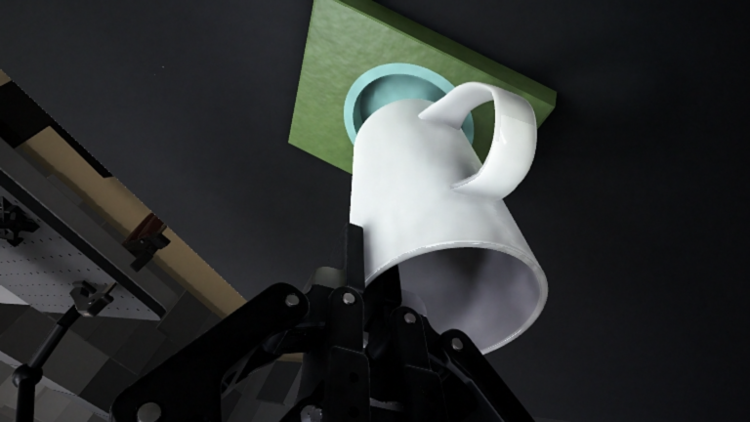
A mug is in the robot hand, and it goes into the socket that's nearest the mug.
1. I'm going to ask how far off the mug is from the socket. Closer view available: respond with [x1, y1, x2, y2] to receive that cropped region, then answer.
[190, 0, 560, 370]
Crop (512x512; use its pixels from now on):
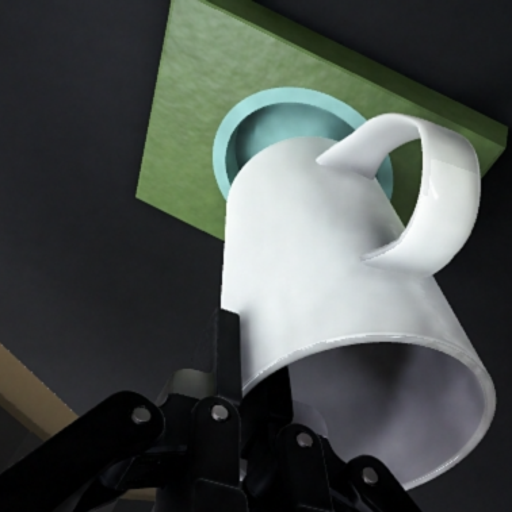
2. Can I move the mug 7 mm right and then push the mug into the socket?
No. That move goes the wrong way. Tilt the mug's rear end 20° left and 14° away from the camera, pivoting on its leading end. Move the mug 7 mm left. Then slide it straight in.
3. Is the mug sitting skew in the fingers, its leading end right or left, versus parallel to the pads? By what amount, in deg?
left, 3°
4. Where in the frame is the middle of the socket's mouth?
[298, 177]
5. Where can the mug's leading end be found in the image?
[301, 204]
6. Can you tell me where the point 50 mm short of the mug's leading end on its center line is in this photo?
[317, 271]
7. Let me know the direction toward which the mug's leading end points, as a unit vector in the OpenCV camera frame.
[-0.07, -0.65, 0.76]
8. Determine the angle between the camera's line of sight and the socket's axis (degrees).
38°
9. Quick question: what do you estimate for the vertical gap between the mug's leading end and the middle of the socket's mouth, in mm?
15 mm
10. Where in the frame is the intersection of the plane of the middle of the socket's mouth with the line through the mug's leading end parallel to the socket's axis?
[310, 185]
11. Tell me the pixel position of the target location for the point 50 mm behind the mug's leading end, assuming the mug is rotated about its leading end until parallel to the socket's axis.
[265, 276]
